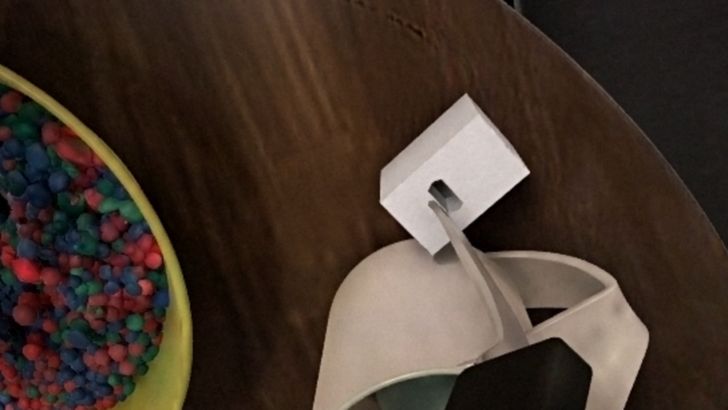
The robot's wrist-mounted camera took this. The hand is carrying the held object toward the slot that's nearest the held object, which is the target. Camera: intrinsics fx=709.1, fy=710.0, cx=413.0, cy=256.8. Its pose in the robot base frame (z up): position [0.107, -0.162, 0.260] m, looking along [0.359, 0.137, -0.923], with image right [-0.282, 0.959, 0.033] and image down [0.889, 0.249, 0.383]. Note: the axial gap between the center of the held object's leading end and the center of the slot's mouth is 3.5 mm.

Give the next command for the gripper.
Tilt the held object's tail end 6 degrees to the left, pivoting on its leading end. Shift the held object 0.0030 m to the right and 0.0031 m toward the viewer. Then push it straight in.
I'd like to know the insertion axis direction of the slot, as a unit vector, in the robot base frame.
[0.00, 0.00, -1.00]
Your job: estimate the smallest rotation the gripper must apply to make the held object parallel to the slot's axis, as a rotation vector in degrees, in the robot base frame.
[4, 4, 0]
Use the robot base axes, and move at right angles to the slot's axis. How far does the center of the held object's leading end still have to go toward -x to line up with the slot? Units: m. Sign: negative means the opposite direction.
0.0041
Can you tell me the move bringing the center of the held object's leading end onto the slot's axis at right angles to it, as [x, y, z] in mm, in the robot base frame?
[-4.1, 1.1, 0.0]
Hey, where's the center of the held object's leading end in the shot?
[439, 210]
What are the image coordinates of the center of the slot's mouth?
[445, 196]
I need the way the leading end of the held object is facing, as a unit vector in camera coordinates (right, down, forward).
[-0.13, -0.33, 0.93]
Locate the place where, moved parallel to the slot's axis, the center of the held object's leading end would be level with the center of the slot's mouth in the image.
[438, 207]
